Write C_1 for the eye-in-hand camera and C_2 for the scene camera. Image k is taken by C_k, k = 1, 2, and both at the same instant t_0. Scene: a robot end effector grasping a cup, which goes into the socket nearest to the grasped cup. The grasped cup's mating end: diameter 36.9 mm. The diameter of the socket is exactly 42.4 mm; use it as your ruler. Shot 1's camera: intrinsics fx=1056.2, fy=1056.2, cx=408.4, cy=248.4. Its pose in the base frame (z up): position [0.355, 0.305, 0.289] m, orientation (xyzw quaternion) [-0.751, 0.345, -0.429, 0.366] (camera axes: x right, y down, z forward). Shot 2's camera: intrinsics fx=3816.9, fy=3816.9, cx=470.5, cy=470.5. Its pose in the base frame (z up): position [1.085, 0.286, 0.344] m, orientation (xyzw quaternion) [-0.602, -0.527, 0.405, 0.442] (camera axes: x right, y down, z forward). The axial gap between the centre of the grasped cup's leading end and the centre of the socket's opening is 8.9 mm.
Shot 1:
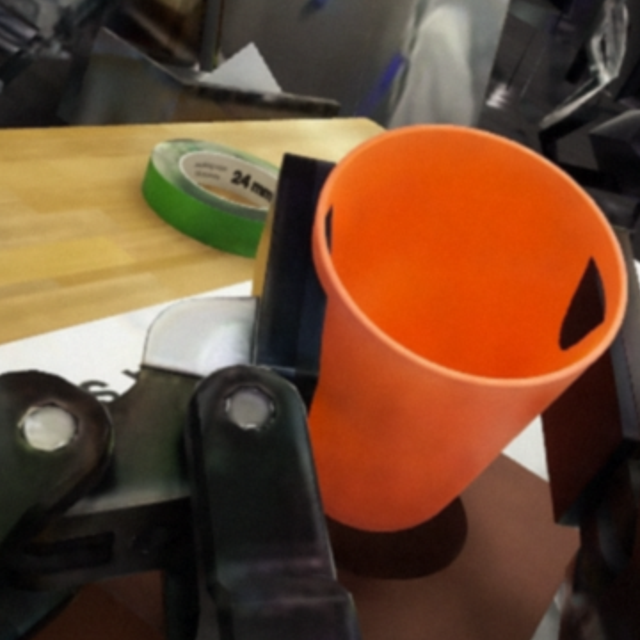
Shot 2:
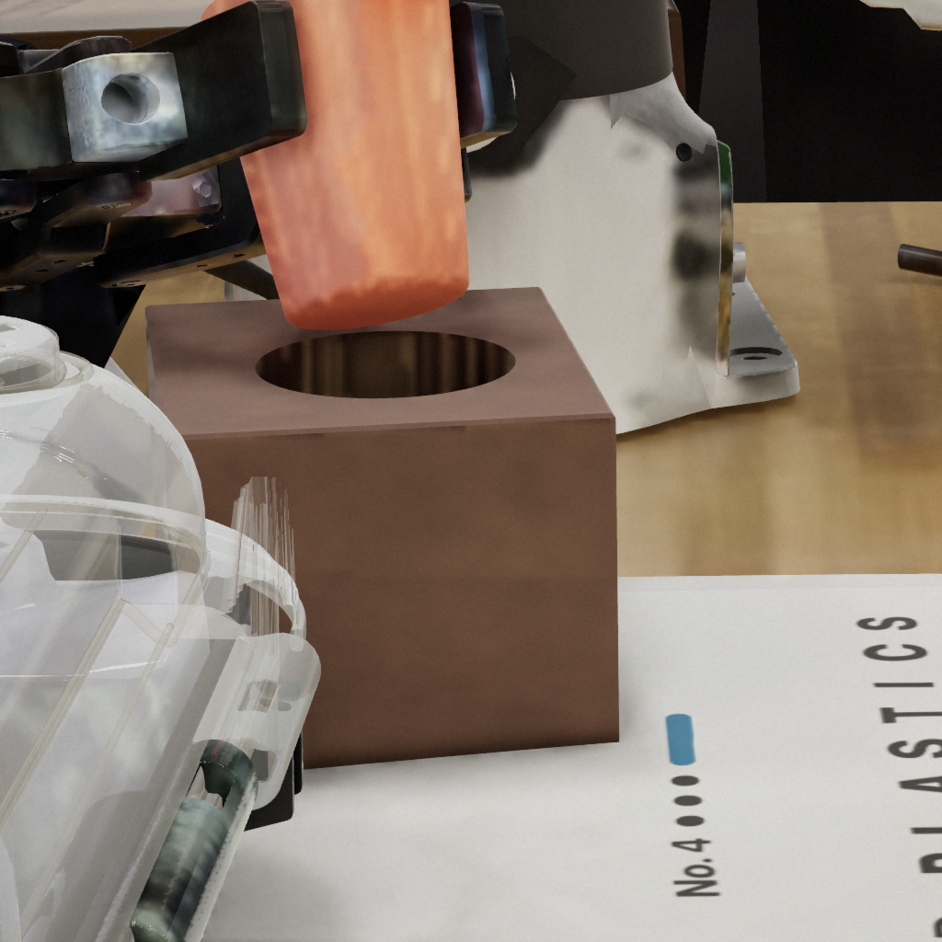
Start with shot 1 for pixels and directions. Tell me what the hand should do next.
Swing the cup's top 26° further from the camera, pivoting on its lower end. Then push it straight in.
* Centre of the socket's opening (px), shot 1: (350, 483)
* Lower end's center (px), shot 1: (373, 445)
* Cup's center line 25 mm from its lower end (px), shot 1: (417, 361)
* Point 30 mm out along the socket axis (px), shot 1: (423, 333)
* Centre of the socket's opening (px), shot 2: (385, 363)
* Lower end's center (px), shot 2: (378, 309)
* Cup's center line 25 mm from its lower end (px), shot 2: (351, 157)
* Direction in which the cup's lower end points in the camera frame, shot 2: [0.18, 0.97, -0.15]
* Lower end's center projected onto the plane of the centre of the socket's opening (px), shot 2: (380, 362)
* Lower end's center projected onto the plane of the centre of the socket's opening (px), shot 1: (353, 487)
